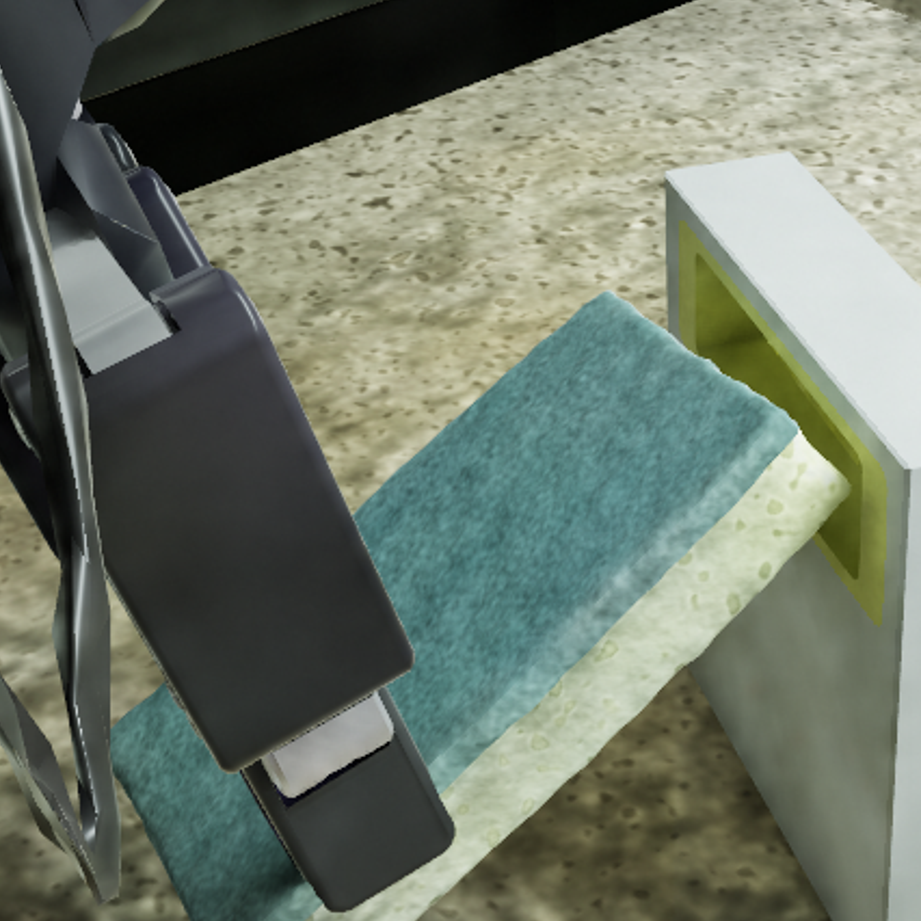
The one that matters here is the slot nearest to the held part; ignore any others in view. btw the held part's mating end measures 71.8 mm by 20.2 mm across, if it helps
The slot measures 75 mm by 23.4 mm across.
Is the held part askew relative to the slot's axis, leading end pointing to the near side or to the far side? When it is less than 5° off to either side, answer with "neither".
near side
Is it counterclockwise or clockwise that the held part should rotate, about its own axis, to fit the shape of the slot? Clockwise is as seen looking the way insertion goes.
clockwise
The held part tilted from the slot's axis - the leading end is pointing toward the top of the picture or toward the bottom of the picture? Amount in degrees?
up, 32°
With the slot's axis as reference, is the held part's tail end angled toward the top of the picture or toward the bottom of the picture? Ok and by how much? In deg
down, 32°
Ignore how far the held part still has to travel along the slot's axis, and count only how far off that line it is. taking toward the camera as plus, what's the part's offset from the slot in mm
+5.2 mm
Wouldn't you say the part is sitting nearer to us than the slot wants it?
Yes
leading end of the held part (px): [725, 380]
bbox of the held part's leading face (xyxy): [615, 289, 854, 478]
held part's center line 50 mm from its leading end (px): [497, 592]
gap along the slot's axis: 8.5 mm
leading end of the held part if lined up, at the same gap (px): [722, 415]
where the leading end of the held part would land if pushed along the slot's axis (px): [774, 370]
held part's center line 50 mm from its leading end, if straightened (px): [423, 436]
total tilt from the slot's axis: 33°
